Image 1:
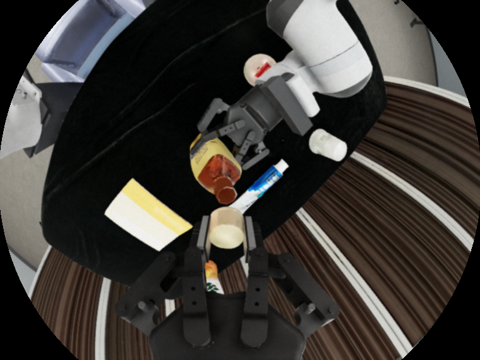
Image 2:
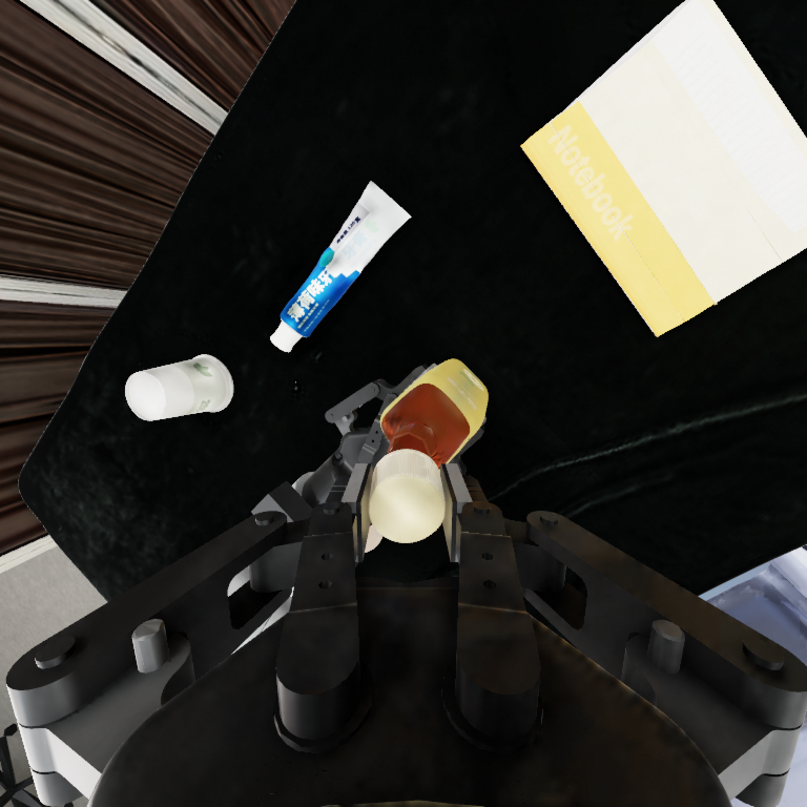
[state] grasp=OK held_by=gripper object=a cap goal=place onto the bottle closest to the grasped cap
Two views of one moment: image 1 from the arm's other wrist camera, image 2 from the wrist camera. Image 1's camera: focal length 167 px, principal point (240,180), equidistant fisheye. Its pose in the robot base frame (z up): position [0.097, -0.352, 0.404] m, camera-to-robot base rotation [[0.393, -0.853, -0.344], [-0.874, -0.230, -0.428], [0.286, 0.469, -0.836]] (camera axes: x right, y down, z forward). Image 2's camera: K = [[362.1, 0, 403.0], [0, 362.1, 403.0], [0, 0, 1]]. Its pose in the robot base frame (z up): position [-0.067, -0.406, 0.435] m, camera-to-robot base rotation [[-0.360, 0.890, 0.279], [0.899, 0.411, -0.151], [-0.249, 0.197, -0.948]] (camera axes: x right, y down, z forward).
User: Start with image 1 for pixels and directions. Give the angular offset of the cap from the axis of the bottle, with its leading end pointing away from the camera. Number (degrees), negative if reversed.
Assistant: 6
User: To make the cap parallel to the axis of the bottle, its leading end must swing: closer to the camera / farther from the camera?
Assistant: Closer
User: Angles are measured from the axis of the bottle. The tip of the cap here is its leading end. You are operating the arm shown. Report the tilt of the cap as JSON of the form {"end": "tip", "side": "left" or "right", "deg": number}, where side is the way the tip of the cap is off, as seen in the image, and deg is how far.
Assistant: {"end": "tip", "side": "right", "deg": 13}
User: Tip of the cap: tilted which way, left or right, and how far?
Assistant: 13° to the right
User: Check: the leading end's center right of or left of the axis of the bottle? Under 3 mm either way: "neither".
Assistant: Left
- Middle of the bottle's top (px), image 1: (226,195)
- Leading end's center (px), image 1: (226,218)
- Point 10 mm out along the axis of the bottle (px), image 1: (228,200)
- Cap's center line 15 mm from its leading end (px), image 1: (226,229)
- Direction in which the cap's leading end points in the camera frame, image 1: [-0.05, -0.44, 0.90]
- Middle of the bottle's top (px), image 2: (408,453)
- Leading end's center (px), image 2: (407,480)
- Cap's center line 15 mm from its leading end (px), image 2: (407,497)
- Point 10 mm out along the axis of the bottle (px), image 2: (404,459)
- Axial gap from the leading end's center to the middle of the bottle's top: 37 mm
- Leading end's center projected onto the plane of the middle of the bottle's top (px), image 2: (423,453)
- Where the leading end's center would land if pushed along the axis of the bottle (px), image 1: (219,197)
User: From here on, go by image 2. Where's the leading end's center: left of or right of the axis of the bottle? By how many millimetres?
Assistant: 8 mm right
